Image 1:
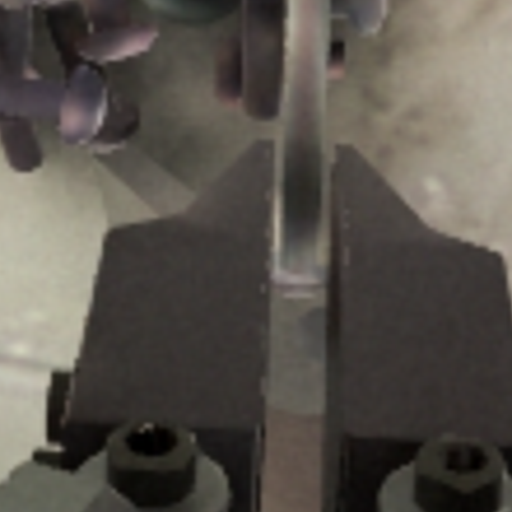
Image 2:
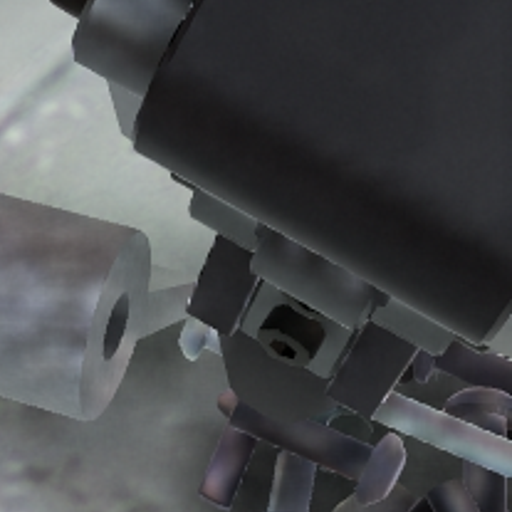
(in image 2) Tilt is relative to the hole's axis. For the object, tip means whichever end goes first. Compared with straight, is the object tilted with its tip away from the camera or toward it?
It's tilted with its tip away from the camera.
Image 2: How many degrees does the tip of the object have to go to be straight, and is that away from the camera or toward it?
2°, toward the camera
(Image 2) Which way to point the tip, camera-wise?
Toward the camera.
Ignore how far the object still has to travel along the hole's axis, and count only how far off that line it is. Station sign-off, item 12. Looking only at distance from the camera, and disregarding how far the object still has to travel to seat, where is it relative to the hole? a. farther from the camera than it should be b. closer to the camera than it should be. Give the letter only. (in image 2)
a
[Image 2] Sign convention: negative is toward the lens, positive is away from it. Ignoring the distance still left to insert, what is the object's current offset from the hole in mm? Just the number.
1.2
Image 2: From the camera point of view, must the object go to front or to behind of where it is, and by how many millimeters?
To front, 1.2 mm
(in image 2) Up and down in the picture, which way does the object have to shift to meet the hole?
Down
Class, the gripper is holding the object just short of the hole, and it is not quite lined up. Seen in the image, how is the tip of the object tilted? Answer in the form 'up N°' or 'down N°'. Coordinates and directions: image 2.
up 7°
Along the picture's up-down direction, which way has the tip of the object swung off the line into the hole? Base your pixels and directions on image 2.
Upward
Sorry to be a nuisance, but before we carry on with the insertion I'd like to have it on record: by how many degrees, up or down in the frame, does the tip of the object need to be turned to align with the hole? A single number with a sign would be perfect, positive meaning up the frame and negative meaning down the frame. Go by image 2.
-7°
